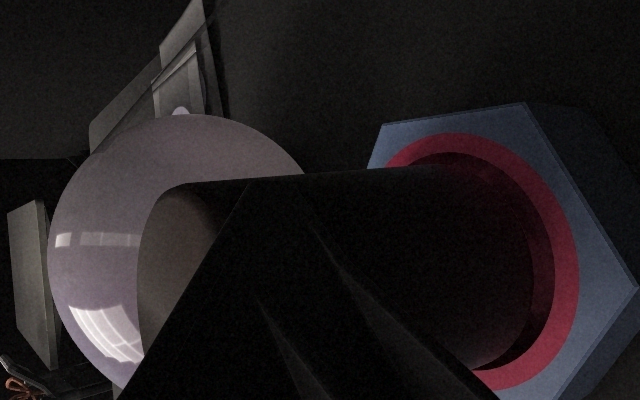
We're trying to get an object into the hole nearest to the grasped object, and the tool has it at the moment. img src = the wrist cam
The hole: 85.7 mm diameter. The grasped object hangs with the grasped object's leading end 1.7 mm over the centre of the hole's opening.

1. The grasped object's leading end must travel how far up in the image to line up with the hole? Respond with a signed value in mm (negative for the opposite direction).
1

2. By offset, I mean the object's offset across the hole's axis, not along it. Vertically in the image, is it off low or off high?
Low

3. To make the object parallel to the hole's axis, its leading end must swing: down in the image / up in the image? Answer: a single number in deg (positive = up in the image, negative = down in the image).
1

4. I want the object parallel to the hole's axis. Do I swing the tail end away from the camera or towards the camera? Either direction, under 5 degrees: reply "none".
none

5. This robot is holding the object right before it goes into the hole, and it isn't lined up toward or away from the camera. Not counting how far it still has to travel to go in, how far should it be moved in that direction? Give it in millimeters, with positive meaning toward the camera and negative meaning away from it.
+4 mm
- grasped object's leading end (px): (437, 264)
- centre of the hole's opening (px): (446, 260)
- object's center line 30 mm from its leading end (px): (385, 275)
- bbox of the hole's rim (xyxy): [371, 152, 555, 370]
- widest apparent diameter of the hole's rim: 223 px
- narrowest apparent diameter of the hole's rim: 177 px
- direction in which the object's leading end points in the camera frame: [0.78, -0.05, 0.62]
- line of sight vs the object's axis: 39 degrees
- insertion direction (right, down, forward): [0.79, -0.07, 0.61]
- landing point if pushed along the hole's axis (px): (439, 263)
